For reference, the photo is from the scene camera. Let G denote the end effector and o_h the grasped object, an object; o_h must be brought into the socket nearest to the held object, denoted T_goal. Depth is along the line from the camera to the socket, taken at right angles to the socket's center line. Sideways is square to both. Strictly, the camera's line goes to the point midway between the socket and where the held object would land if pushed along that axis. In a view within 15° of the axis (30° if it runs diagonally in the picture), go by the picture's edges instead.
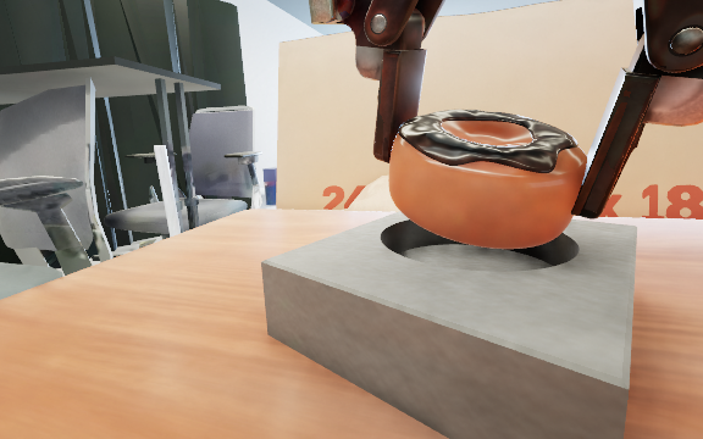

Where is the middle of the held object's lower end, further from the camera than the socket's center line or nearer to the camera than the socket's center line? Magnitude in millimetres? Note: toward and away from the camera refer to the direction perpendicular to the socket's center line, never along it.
0 mm

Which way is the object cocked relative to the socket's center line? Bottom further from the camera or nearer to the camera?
further

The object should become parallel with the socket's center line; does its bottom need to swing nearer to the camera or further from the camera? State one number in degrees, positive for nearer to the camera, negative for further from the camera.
17

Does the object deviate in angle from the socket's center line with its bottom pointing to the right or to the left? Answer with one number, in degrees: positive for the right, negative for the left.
-10

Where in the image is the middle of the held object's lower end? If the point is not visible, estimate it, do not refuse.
(471, 200)

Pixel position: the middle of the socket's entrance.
(470, 236)

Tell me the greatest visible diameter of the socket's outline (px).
198 px

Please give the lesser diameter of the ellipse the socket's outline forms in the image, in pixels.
55 px

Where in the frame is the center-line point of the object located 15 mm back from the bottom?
(480, 161)

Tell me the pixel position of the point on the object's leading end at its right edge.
(562, 216)

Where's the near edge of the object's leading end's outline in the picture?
(464, 247)

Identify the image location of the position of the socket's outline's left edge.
(382, 231)

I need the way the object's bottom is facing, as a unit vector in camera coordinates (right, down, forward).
[-0.03, 0.87, 0.49]

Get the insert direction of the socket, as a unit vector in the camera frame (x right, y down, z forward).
[0.05, 0.98, 0.17]

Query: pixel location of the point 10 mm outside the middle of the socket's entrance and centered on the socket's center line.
(470, 209)

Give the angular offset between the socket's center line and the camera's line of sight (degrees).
73°

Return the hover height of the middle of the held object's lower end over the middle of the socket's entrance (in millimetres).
13 mm

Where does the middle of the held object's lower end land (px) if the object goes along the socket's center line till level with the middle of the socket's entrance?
(470, 235)

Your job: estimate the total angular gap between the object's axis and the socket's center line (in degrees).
20°
